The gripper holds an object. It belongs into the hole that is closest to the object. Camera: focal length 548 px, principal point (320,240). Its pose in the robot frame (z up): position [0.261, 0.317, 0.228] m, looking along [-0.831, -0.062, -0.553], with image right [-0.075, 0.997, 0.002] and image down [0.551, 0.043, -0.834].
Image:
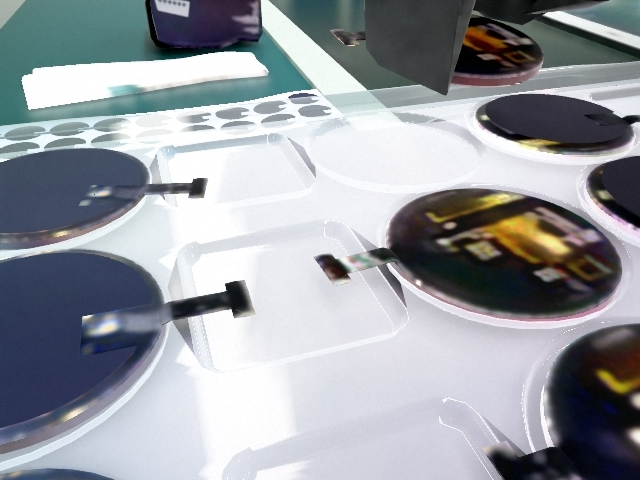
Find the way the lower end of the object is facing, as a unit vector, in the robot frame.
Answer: [-0.12, -0.09, -0.99]

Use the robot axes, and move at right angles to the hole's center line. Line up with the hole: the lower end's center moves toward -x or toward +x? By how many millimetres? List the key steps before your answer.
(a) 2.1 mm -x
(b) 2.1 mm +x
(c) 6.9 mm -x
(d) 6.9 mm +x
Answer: Move to the right ≈ -12.5 mm, along [0.11, 0.99, 0.00]
Move away from the viewer ≈ -8.4 mm, along [-0.99, 0.11, 0.00]
x: -12.5 × 0.11 + -8.4 × -0.99 = 6.9 mm
Answer: d

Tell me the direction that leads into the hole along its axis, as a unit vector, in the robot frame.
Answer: [0.00, 0.00, -1.00]

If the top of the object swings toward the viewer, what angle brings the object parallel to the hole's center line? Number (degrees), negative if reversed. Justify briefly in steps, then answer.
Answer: If it were straight, the object would be seen about 76° from end-on
It's seen about 70° from end-on
Its top leans 76 - 70 = 6° toward the viewer, so its lower end points away from the viewer
Answer: -6

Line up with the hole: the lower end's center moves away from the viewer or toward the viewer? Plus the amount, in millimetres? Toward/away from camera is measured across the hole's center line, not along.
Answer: 8.4 mm toward

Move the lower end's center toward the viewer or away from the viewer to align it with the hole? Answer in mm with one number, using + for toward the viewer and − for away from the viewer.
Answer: 8.4

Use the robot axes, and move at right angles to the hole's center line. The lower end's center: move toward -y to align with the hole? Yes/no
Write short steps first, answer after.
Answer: Move to the right ≈ -12.5 mm, along [0.11, 0.99, 0.00]
Move away from the viewer ≈ -8.4 mm, along [-0.99, 0.11, 0.00]
y: -12.5 × 0.99 + -8.4 × 0.11 = -13.3 mm
Answer: Yes

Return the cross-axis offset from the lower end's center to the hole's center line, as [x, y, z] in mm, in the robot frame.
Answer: [7.0, -13.4, 0.0]

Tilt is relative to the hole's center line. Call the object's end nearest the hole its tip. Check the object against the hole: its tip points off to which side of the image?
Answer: Left

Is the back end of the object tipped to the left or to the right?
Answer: right
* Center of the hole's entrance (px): (394,143)
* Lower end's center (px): (451,49)
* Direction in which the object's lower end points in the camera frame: [-0.09, 0.76, 0.65]
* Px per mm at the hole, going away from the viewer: 1.5
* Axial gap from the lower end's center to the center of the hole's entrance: 23.9 mm
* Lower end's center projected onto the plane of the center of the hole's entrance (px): (440,135)
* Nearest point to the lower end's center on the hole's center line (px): (401,55)
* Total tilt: 9 degrees
